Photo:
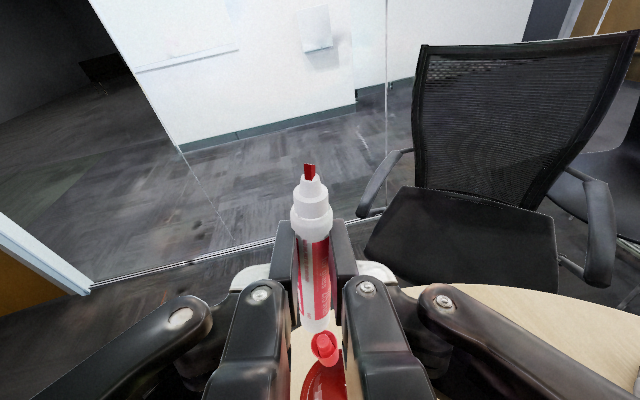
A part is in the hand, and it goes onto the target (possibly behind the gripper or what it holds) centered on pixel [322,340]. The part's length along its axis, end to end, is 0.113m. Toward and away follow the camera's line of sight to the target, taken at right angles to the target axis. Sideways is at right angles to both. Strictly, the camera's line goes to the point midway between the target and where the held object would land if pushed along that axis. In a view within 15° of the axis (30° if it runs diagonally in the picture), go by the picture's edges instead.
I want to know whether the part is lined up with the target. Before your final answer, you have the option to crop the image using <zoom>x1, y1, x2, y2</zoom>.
<zoom>260, 280, 360, 380</zoom>
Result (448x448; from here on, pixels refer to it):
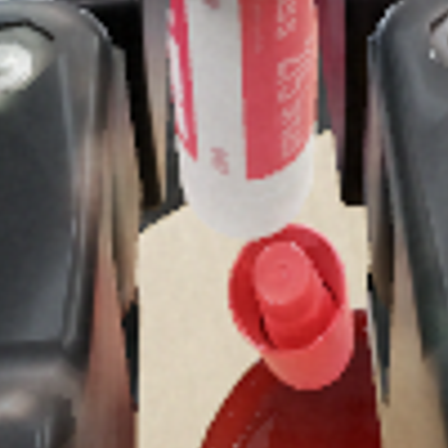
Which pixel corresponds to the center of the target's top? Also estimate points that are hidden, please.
[280, 271]
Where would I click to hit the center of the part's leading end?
[247, 173]
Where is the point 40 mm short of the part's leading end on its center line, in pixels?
[241, 13]
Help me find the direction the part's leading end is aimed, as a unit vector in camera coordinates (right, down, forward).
[0.01, 0.77, 0.64]
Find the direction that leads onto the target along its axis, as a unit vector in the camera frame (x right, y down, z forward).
[0.18, 0.76, 0.63]
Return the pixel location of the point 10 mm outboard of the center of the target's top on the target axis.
[268, 243]
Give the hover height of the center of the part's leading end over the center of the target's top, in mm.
25.5 mm
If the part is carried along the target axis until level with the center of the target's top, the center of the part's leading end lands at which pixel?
[279, 251]
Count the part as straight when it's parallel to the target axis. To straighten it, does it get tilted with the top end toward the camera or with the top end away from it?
Top away
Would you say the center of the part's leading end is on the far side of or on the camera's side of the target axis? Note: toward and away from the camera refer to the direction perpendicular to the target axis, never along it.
far side
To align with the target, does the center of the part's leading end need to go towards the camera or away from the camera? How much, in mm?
towards, 2.8 mm
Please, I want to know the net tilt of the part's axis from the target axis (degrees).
10 degrees
